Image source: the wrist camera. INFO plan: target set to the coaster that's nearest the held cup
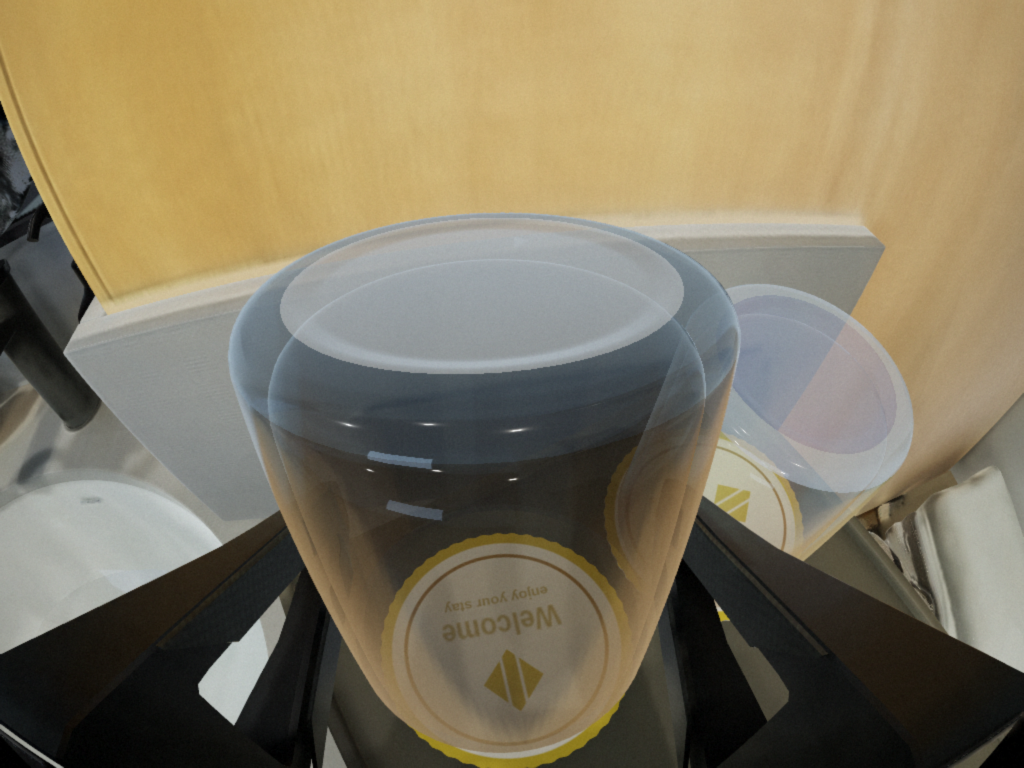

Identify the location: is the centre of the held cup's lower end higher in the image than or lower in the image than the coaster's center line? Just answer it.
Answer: higher
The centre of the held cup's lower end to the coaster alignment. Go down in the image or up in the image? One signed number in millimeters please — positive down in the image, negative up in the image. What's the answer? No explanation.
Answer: 3.2
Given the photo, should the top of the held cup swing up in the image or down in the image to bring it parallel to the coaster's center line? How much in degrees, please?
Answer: down, 16 degrees
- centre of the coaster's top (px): (505, 647)
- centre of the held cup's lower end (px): (500, 611)
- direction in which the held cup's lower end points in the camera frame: [0.01, 0.83, 0.56]
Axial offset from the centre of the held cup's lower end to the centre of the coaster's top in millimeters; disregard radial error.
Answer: Hard to tell when looking along the axis: roughly 24 to 41 mm. A look from the side would help.
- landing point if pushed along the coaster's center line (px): (504, 637)
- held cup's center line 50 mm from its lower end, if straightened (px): (488, 536)
